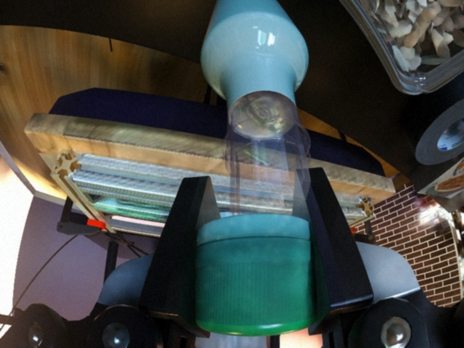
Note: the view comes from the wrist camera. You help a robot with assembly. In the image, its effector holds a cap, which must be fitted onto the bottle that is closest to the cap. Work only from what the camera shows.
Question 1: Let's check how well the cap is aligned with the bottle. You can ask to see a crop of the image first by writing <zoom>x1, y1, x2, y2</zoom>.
<zoom>150, 98, 400, 348</zoom>
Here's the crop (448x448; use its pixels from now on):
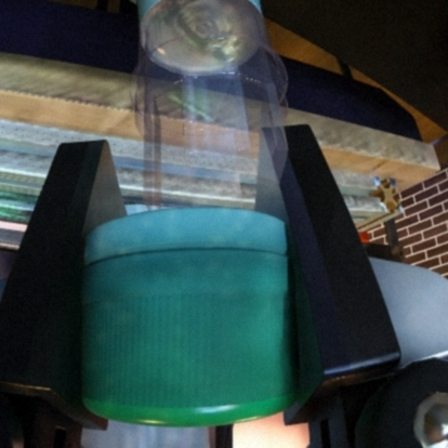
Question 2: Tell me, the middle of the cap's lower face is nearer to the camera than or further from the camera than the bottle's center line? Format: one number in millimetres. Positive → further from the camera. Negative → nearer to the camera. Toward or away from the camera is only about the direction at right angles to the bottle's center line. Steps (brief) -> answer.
Leading end at [188, 245], bottle at [219, 206]
Gap along the axis ≈ 5.5 mm
Pushed straight on, it lands at [187, 203]
Its miss has a component of 4.4 px nearer to the camera
Scale that way ≈ 2.56 px/mm
Offset = 4.4 / 2.56 = 1.7 mm
=> -1.7
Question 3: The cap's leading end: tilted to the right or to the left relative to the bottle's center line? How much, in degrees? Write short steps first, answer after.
Leading end at [188, 245]
20 mm back along its center line: [191, 406]
If it were straight, that would be at [190, 405]
The difference has a component of 1.1 px to the right
At about 8.81 px/mm, that's 1.1 / 8.81 = 0.1 mm
Its back end leans asin(0.1 / 20) = 0° that way
=> 0°
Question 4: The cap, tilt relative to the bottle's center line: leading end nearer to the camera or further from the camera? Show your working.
If it were straight, the cap would be seen about 76° from end-on
It's seen about 73° from end-on
Its back end leans 76 - 73 = 3° nearer to the camera, so its leading end points further from the camera
=> Further
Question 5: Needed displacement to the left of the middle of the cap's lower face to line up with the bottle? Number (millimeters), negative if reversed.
-4.3
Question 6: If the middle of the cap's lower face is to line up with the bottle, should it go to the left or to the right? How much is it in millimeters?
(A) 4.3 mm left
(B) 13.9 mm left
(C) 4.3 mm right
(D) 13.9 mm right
C
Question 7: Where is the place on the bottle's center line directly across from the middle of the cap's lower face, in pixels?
[221, 246]
